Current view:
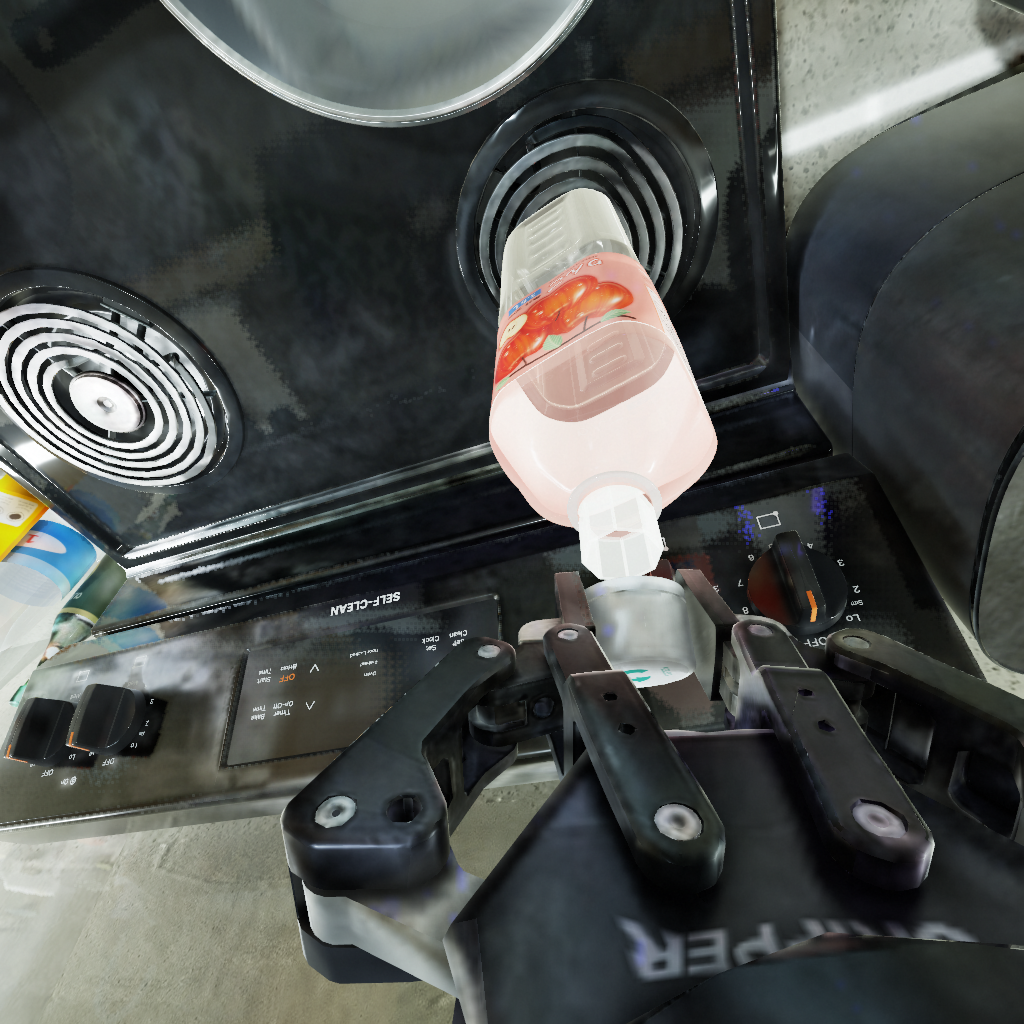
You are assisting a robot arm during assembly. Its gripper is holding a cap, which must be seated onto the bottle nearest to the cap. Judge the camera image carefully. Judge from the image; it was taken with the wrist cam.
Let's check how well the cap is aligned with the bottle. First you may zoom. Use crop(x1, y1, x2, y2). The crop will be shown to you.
crop(510, 510, 720, 720)
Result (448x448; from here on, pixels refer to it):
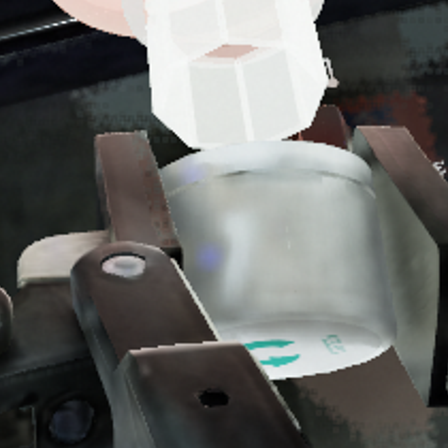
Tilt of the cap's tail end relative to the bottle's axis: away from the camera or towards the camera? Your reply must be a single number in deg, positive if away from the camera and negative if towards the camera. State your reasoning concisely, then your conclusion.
Leading end at (256, 185)
20 mm back along its center line: (276, 327)
If it were straight, that would be at (277, 309)
The difference has a component of 22.3 px away from the camera
At about 4.24 px/mm, that's 22.3 / 4.24 = 5.3 mm
Its tail end leans asin(5.3 / 20) = 15° that way, so its leading end points towards the camera
=> 15
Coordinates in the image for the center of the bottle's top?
(238, 97)
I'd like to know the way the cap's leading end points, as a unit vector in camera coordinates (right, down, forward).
[-0.02, -0.85, 0.53]
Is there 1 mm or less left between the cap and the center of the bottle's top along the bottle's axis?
no
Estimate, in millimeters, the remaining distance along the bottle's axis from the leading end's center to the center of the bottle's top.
17.0 mm
